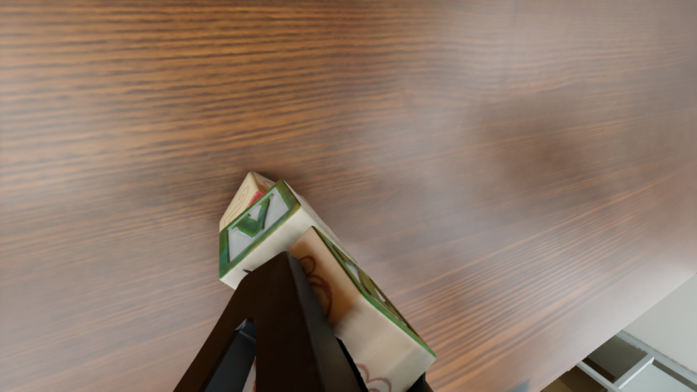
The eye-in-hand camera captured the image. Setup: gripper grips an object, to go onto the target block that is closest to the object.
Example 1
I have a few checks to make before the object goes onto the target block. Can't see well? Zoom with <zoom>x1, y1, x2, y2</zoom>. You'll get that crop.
<zoom>110, 102, 400, 392</zoom>
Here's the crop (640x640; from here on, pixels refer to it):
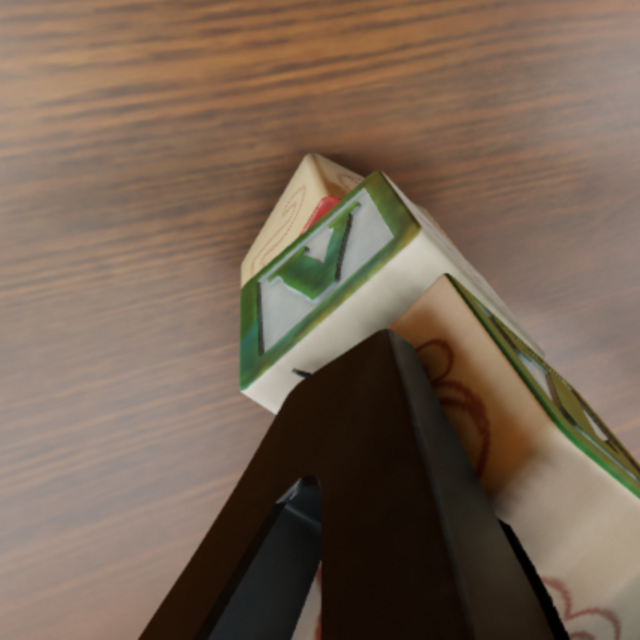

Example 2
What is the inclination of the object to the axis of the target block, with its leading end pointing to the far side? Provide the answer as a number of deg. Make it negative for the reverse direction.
0

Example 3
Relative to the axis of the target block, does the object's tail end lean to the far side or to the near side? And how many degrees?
0°

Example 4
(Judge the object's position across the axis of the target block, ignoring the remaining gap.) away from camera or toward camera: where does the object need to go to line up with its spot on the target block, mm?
toward camera, 2 mm

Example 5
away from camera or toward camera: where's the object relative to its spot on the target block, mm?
away from camera, 2 mm

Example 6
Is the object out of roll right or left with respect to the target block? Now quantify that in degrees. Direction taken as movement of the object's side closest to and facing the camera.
Left, 2°

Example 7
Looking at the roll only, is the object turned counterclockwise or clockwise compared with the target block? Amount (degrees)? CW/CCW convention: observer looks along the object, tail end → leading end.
Counterclockwise, 2°
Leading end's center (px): [432, 419]
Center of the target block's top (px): [411, 376]
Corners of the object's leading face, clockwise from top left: [248, 455], [442, 265], [577, 390], [424, 549]
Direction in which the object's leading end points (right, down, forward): [-0.42, -0.32, 0.85]
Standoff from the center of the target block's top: 7 mm
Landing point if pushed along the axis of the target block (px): [419, 389]
